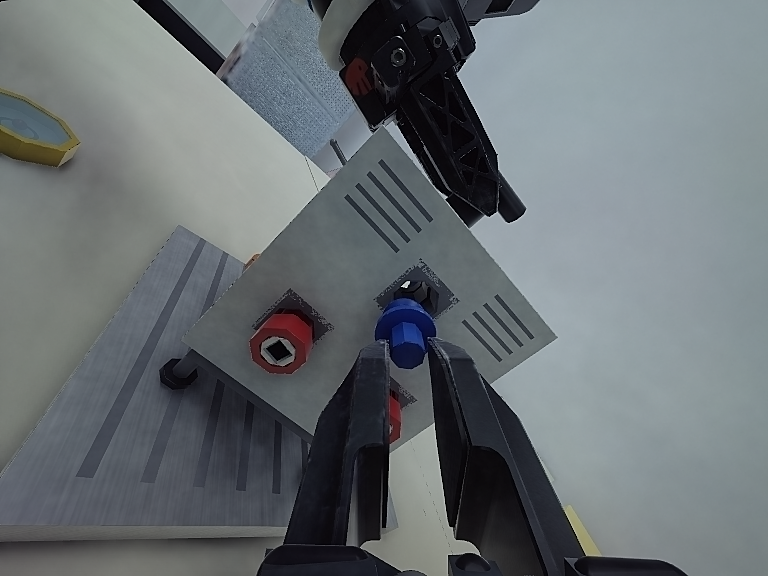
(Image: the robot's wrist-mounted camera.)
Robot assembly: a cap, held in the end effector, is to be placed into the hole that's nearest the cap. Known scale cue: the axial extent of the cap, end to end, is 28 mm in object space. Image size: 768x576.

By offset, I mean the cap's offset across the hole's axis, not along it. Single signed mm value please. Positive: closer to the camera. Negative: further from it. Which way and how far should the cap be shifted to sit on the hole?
1.7
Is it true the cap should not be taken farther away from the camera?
Yes
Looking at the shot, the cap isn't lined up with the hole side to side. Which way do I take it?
Right
